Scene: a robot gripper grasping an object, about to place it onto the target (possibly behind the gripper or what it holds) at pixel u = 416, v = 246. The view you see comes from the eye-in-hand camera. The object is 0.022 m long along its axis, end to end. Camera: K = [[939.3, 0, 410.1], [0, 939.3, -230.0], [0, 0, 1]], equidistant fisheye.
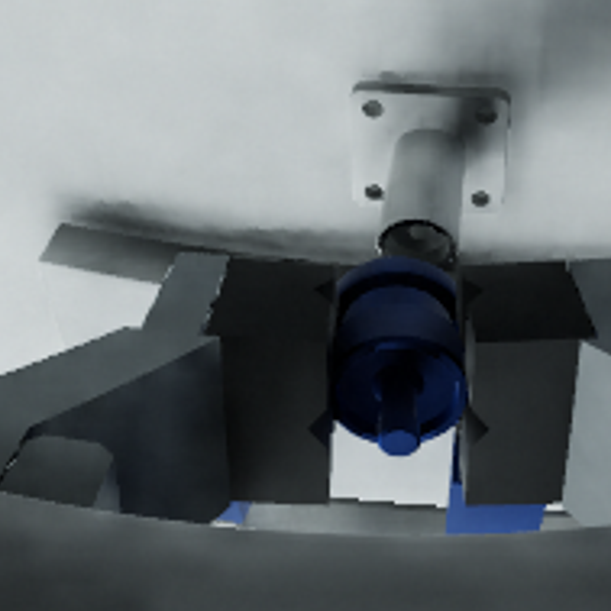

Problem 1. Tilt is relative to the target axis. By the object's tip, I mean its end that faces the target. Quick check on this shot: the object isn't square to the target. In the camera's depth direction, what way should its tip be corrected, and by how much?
Toward the camera, 18°
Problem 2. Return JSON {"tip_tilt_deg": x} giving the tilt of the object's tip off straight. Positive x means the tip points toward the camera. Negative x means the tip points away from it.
{"tip_tilt_deg": -18}
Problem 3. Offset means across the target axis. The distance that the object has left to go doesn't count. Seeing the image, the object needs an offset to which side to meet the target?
The right
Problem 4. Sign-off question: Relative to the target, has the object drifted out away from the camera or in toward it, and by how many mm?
Out away from the camera, 5.1 mm
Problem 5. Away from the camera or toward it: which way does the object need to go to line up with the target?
toward
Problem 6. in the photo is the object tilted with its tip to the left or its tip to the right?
left
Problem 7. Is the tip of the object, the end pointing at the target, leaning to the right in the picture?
No
